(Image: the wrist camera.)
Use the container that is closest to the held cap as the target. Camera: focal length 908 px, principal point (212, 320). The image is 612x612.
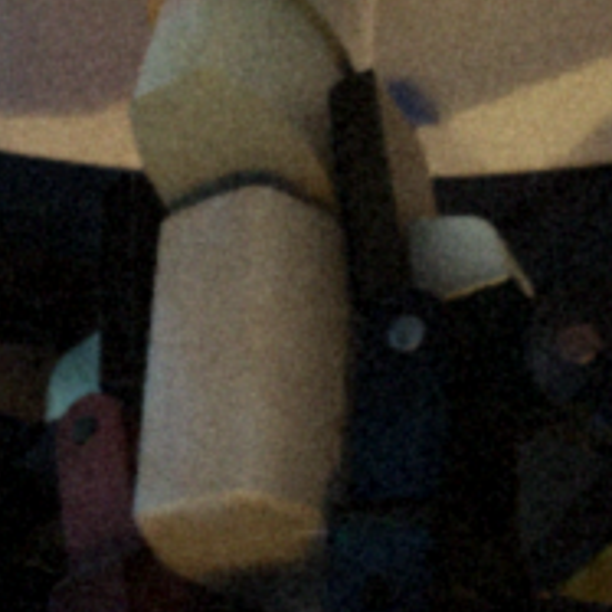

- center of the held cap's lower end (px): (287, 285)
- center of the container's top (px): (242, 187)
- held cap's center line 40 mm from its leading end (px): (285, 544)
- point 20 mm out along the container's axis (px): (224, 289)
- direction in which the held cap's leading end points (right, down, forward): [0.05, -0.84, 0.53]
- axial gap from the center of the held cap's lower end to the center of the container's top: 5.4 mm
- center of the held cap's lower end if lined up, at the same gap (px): (238, 213)
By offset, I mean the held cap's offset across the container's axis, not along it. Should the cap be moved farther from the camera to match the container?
No
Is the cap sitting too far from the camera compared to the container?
Yes
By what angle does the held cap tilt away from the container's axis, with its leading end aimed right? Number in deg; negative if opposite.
-5
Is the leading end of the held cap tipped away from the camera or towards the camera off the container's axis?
towards
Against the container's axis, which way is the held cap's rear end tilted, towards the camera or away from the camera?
away
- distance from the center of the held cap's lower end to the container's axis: 15.8 mm
